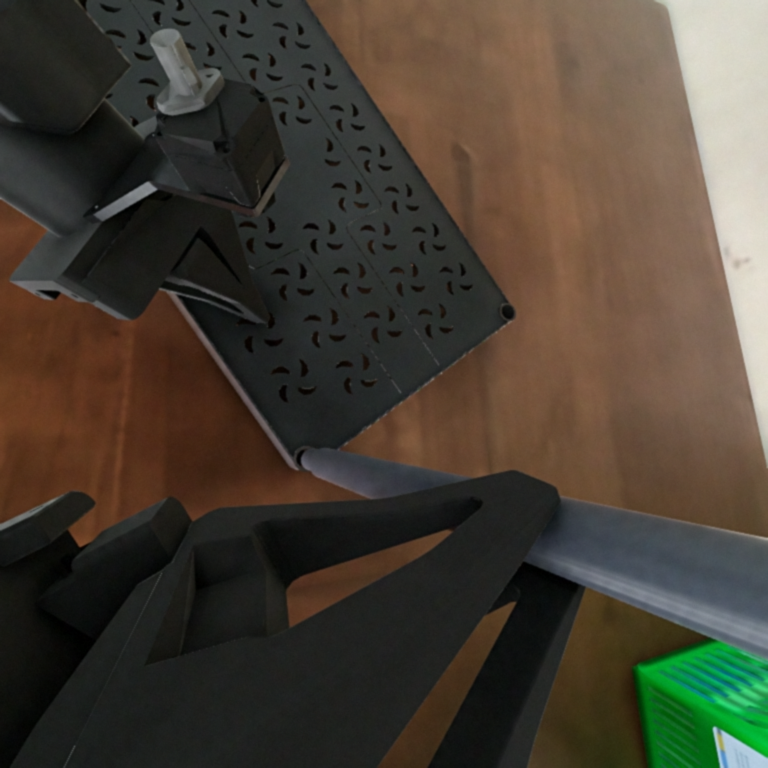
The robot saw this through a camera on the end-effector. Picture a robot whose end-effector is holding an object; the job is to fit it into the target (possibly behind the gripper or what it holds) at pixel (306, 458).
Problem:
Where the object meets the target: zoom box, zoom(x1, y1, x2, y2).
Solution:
zoom(260, 410, 360, 510)
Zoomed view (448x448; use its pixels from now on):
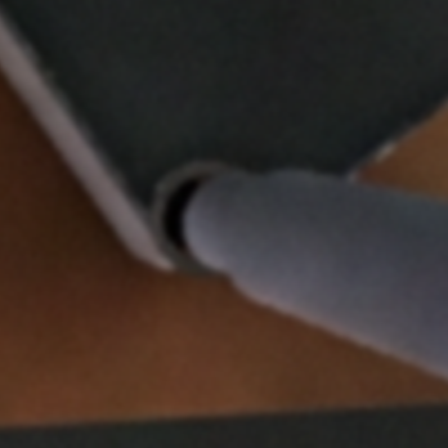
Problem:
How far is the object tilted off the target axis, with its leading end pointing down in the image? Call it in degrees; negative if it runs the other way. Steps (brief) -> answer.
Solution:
Leading end at (231, 220)
50 mm back along its center line: (405, 272)
If it were straight, that would be at (288, 230)
The difference has a component of 45.1 px down in the image
At about 10.19 px/mm, that's 45.1 / 10.19 = 4.4 mm
Its tail end leans asin(4.4 / 50) = 5° that way, so its leading end points up in the image
So: -5
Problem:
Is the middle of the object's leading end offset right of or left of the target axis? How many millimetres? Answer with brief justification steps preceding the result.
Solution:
Leading end at (231, 220), target at (208, 218)
Gap along the axis ≈ 30.0 mm
Pushed straight in, it lands at (208, 216)
Its miss has a component of 0.4 px right
Scale that way ≈ 6.96 px/mm
Offset = 0.4 / 6.96 = 0.1 mm
So: 0.1 mm right
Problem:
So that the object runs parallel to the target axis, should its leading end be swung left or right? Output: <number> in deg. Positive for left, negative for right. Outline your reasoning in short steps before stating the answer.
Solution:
Leading end at (231, 220)
50 mm back along its center line: (405, 272)
If it were straight, that would be at (288, 230)
The difference has a component of 121.3 px right
At about 9.85 px/mm, that's 121.3 / 9.85 = 12.3 mm
Its tail end leans asin(12.3 / 50) = 14° that way, so its leading end points left
So: -14
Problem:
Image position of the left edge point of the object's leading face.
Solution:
(184, 222)
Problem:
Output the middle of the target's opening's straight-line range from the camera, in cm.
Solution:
24.4 cm
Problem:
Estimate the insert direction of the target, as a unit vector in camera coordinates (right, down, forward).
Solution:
[-0.30, 0.18, 0.94]
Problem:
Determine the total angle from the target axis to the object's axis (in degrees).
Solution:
15
